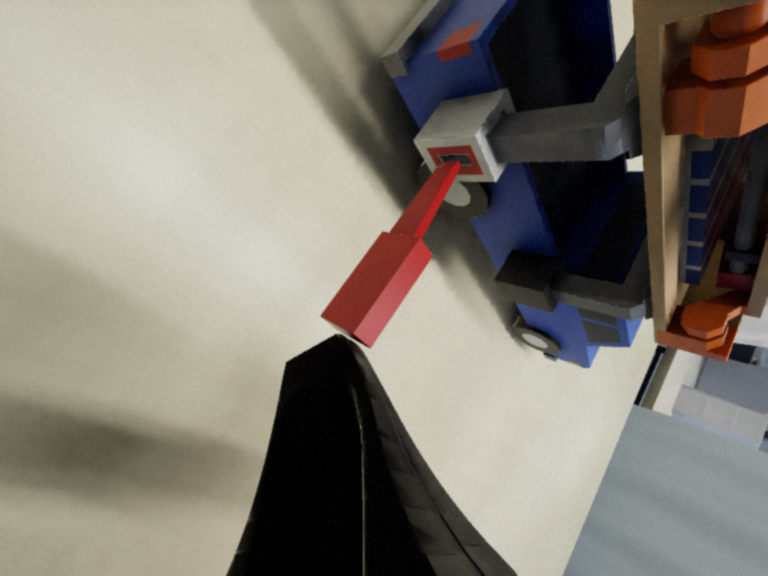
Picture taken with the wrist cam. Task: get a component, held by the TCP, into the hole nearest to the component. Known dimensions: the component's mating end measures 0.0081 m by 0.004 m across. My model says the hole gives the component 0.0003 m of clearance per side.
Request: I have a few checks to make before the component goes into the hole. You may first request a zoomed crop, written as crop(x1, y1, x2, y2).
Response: crop(390, 120, 510, 240)
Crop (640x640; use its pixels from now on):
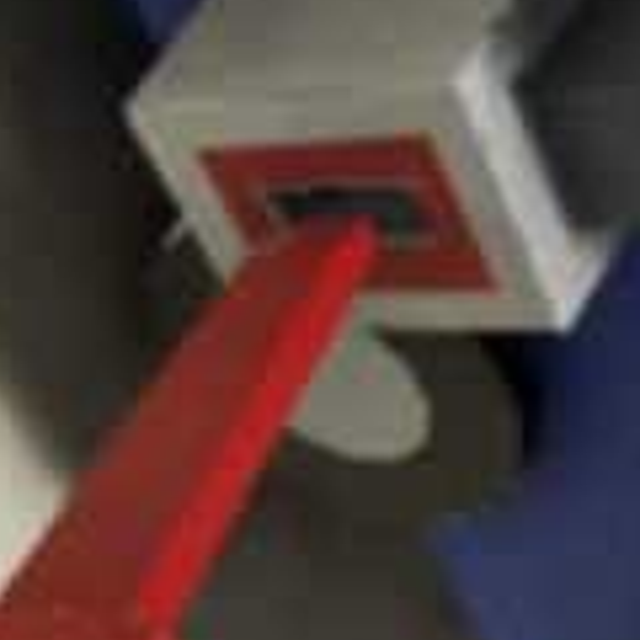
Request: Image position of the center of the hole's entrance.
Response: (344, 219)
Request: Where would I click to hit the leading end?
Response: (337, 226)
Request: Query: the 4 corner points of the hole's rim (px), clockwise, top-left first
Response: (258, 194), (408, 188), (433, 244), (286, 247)
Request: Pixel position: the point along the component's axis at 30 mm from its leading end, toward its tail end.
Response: (98, 561)
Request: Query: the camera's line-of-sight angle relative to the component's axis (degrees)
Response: 54°
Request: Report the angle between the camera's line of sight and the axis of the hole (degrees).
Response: 54°
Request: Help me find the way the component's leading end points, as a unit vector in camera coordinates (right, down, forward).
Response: [0.56, -0.79, 0.25]
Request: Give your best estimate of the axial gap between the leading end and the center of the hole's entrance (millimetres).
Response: 7 mm
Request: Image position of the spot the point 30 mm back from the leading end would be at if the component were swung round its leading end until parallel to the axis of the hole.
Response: (100, 562)
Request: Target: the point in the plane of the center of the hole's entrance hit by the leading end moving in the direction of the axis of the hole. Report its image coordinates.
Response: (391, 150)
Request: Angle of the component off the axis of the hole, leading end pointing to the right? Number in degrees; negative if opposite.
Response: 0
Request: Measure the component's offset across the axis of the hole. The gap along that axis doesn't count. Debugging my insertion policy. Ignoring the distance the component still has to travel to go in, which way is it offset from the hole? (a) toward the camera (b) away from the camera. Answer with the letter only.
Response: a
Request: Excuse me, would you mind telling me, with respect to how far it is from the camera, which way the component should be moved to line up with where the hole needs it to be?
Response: Farther from the camera
